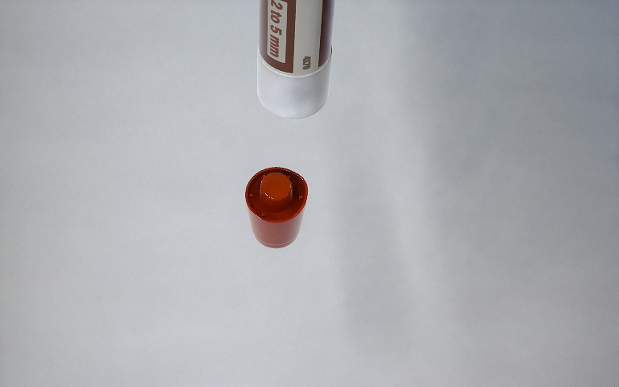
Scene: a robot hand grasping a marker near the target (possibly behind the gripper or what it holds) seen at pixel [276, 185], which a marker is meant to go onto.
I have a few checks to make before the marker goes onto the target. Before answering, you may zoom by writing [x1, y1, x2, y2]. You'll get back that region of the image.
[180, 0, 450, 270]
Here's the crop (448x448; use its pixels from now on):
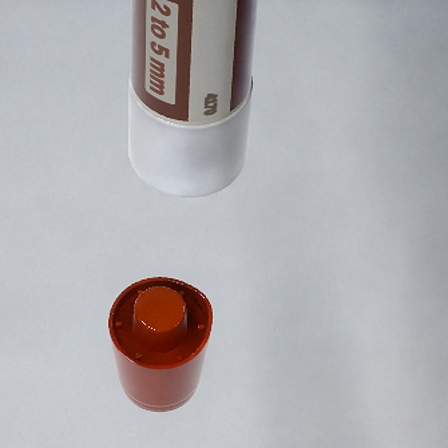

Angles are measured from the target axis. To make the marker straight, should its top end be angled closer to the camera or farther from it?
It should be angled closer to the camera.

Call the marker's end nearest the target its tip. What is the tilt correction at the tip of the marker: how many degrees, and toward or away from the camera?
7.8° away from the camera

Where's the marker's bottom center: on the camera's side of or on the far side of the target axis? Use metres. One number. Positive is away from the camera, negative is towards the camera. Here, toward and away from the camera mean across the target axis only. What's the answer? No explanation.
-0.0038

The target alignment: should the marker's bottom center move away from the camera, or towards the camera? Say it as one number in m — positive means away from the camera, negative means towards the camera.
0.0038

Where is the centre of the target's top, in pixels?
[159, 308]

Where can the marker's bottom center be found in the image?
[187, 151]

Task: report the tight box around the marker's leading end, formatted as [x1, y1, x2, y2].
[128, 105, 247, 198]

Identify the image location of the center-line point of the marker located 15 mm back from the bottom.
[190, 85]

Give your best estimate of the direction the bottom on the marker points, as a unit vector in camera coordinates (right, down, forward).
[-0.04, 0.56, 0.83]

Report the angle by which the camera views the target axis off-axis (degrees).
26.8°

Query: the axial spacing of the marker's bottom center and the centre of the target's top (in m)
0.0595 m

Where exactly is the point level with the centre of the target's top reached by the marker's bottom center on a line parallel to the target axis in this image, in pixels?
[183, 328]

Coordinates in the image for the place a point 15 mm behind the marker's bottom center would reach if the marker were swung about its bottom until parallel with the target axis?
[189, 97]
